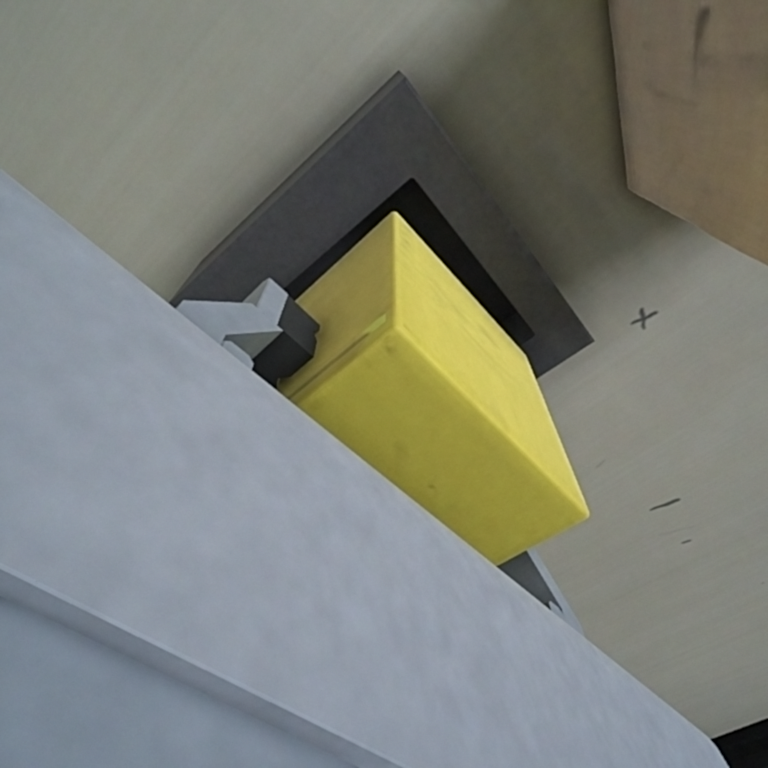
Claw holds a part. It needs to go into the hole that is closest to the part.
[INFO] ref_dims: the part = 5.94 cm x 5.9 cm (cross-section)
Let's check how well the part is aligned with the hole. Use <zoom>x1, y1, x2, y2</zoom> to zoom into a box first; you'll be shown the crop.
<zoom>200, 100, 670, 570</zoom>
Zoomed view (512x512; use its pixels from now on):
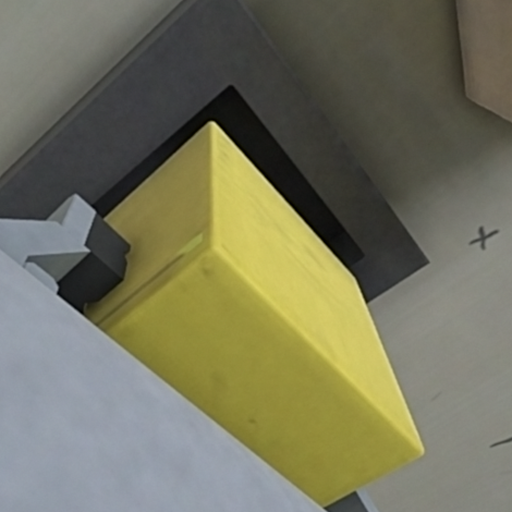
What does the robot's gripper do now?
Turn the part 3° clockwise, as seen from its rear end. Move the part 3.3 mm right and 5.0 mm toward the camera. Then slide it straight in.
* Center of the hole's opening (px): (213, 246)
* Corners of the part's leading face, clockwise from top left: (49, 267), (211, 118), (356, 278), (197, 388)
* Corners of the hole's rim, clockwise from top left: (55, 236), (231, 82), (366, 256), (199, 369)
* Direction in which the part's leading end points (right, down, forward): [0.01, -0.56, 0.83]
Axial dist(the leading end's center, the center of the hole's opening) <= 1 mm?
No
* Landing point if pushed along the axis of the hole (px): (202, 263)
